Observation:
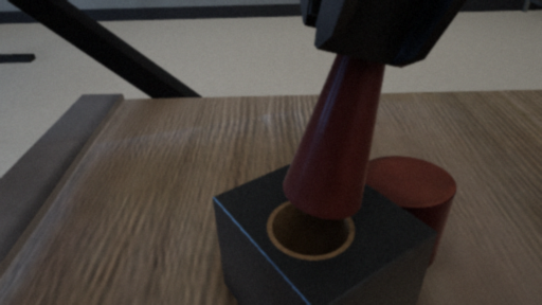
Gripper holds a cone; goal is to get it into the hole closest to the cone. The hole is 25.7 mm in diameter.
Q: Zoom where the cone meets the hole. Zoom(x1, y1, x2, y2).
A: zoom(190, 20, 460, 290)
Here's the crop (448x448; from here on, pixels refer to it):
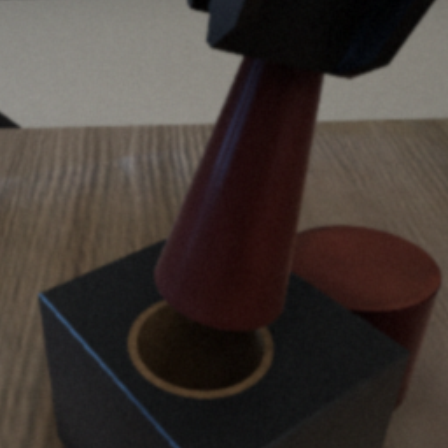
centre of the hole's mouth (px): (200, 341)
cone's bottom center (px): (218, 286)
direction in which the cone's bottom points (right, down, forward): [-0.16, 0.83, 0.53]
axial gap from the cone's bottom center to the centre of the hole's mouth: 14.4 mm
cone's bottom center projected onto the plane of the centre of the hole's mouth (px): (215, 342)
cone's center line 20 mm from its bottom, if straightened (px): (224, 195)

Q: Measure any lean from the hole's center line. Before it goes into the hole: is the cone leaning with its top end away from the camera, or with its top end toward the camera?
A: away

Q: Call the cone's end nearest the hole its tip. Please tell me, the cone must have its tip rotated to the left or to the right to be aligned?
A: To the right.

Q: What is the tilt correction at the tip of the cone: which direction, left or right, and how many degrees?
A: Right, 10.4°
